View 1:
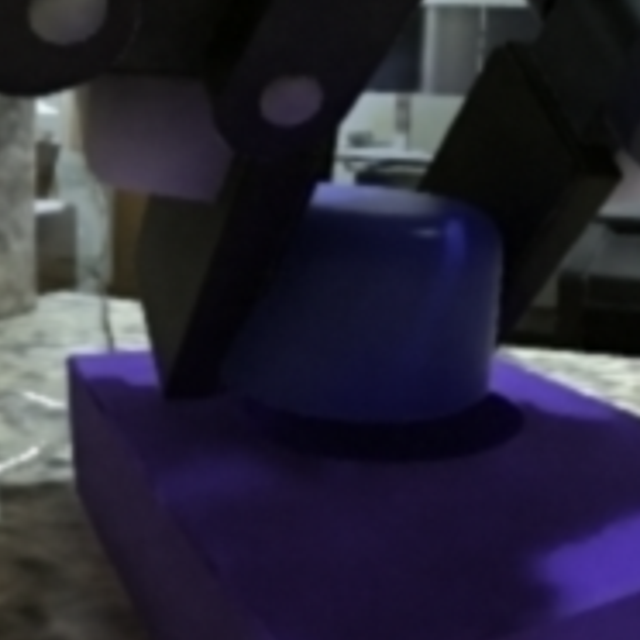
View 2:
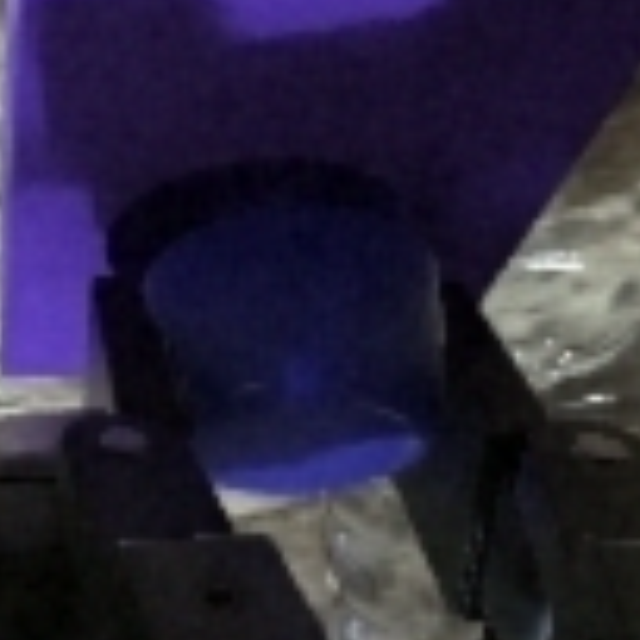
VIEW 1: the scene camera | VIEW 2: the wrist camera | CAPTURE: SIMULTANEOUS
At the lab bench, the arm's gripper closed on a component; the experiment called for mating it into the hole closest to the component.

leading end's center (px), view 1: (352, 373)
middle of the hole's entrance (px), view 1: (381, 411)
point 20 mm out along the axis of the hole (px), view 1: (386, 239)
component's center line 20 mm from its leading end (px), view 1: (366, 198)
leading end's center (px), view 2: (287, 282)
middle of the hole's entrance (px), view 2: (254, 240)
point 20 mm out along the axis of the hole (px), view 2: (270, 410)
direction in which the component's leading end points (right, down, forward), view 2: [0.00, -0.91, 0.42]
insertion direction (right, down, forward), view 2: [-0.03, -0.93, 0.37]
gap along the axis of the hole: 0.0046 m
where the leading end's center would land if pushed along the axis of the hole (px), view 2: (283, 245)
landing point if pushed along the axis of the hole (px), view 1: (351, 412)
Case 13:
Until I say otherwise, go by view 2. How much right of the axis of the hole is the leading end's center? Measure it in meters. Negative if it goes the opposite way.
0.0030
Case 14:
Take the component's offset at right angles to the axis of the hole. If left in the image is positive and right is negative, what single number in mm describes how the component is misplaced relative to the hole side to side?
-3.0 mm
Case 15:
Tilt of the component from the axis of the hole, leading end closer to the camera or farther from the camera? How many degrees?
farther, 3 degrees
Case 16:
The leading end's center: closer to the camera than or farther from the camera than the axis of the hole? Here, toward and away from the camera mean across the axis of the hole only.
farther
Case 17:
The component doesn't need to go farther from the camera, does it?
No, it doesn't.
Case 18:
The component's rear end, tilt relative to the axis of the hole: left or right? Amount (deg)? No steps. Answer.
left, 1 degree
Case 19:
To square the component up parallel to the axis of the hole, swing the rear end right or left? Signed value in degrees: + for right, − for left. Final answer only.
1
